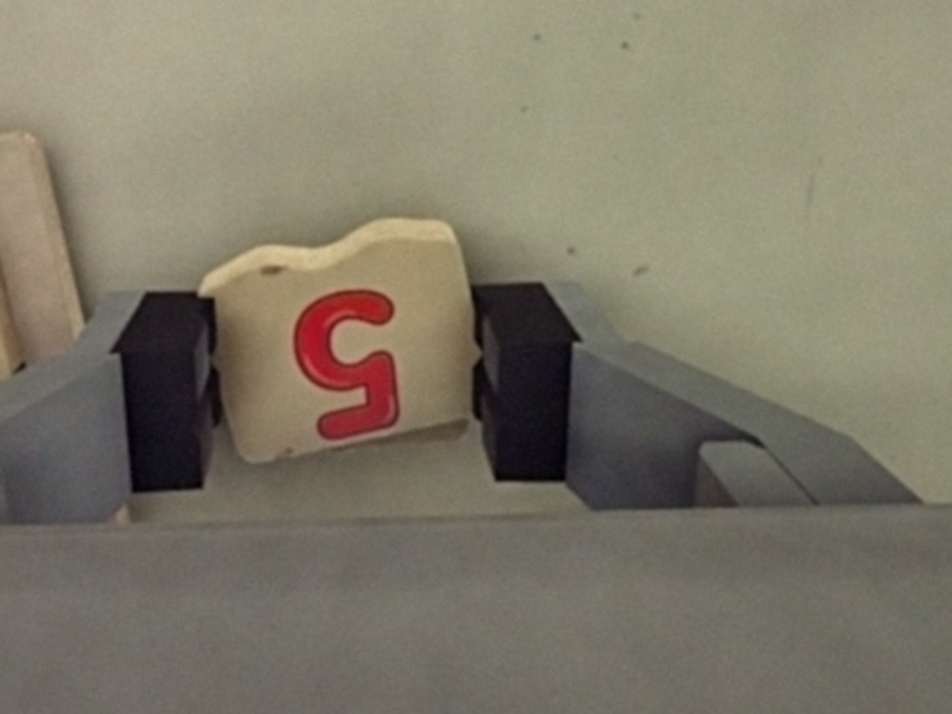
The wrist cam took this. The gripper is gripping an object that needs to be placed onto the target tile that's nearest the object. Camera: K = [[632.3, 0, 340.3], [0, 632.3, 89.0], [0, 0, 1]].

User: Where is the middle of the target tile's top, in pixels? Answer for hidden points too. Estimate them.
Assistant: [345, 367]

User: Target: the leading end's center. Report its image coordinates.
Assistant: [343, 324]

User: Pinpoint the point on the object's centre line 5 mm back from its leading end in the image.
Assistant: [344, 344]

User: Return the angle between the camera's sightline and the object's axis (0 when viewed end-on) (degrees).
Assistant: 31

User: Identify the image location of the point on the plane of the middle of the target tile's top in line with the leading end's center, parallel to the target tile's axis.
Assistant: [343, 312]

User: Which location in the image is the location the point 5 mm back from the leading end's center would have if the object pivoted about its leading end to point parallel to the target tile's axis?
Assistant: [343, 344]

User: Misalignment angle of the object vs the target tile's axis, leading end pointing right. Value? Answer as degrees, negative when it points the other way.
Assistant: 0

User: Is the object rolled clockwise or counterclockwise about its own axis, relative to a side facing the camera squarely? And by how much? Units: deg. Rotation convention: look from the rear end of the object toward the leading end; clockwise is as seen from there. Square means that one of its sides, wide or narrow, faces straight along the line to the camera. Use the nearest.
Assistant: 12° counterclockwise

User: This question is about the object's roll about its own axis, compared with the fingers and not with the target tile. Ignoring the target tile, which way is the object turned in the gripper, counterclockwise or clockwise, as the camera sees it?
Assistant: It's turned counterclockwise in the gripper.

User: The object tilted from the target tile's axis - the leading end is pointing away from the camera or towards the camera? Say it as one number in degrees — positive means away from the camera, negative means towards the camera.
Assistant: -1

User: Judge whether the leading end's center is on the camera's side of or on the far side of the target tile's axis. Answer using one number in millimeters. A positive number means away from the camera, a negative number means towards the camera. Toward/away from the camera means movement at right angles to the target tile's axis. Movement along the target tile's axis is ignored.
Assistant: -8.8

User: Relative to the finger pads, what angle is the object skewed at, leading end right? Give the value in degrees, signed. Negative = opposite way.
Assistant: 0

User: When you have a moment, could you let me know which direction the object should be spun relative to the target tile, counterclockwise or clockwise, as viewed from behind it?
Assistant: Clockwise
